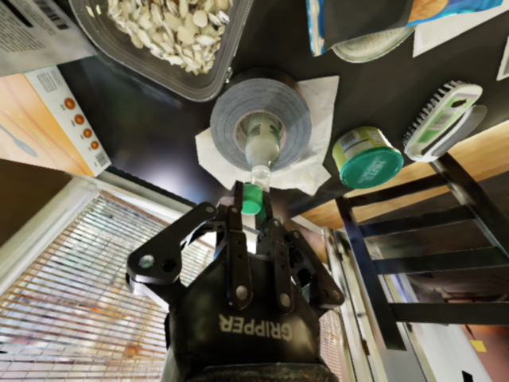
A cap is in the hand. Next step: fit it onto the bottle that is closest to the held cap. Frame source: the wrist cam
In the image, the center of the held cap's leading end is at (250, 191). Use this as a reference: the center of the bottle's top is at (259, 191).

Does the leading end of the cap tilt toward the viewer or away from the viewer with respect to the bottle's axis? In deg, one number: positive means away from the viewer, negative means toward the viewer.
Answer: +0.1

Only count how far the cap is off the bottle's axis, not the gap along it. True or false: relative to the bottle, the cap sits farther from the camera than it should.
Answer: False

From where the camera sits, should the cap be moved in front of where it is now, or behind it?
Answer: behind

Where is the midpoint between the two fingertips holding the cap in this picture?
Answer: (249, 192)

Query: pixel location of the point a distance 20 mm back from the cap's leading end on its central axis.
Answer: (248, 207)

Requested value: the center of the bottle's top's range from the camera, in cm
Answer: 17.6 cm

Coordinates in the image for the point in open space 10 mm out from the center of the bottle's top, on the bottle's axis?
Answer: (259, 198)

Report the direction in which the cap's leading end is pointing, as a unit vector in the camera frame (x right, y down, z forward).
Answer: [0.07, -0.77, 0.64]

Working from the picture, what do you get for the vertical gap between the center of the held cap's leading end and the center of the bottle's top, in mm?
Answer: 5 mm

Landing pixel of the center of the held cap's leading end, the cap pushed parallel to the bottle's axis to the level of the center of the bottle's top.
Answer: (250, 188)
